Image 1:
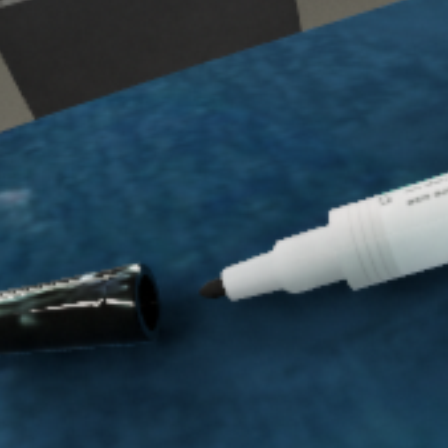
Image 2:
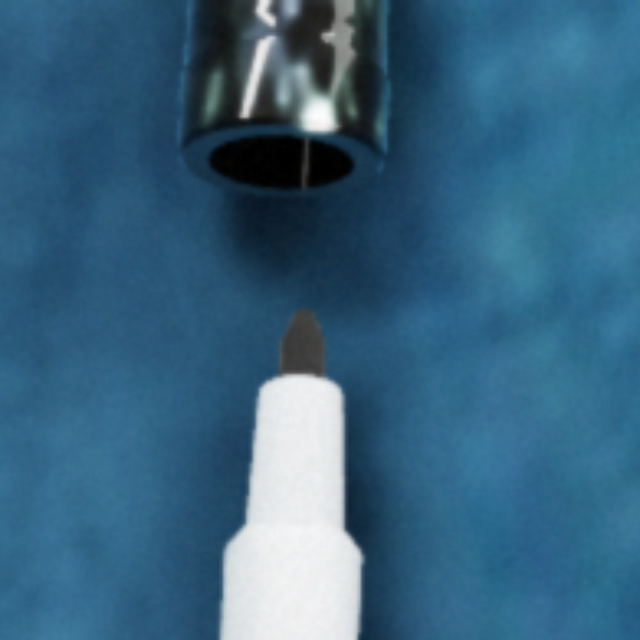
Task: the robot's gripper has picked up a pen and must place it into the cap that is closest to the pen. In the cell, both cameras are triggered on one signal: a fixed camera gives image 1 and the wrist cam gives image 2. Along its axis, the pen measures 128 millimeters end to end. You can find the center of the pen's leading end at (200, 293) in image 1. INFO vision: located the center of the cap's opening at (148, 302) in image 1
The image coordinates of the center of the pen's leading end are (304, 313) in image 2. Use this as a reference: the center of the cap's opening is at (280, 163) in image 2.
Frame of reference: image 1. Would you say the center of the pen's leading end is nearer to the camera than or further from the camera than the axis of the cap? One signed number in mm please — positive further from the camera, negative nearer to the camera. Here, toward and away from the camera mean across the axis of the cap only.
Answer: 3.2
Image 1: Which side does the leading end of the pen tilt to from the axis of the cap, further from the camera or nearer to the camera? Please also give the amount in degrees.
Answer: Further, 8 degrees
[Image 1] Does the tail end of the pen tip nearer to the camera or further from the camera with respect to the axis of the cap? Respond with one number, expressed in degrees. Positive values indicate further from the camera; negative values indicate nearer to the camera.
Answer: -8
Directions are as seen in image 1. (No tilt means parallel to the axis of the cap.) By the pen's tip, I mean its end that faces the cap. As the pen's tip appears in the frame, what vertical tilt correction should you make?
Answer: Tip tilted up
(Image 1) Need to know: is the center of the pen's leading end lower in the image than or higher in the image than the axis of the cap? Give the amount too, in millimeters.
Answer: Higher, 0.3 mm
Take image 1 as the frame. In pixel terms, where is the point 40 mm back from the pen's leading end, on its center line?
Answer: (383, 237)
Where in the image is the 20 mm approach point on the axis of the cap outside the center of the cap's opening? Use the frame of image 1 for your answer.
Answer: (243, 288)
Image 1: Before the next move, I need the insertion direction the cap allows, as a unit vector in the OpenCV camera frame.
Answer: [-0.98, 0.15, 0.09]
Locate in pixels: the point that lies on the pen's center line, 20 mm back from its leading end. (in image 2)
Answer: (293, 559)
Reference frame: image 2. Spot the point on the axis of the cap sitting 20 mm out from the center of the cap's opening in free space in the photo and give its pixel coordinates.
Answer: (268, 433)
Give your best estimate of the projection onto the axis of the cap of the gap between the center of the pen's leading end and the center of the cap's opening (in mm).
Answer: 10.3 mm
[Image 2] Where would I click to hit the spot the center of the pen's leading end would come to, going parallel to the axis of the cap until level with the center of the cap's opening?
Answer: (311, 173)
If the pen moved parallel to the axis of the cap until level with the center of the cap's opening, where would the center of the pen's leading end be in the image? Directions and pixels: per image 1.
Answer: (153, 300)
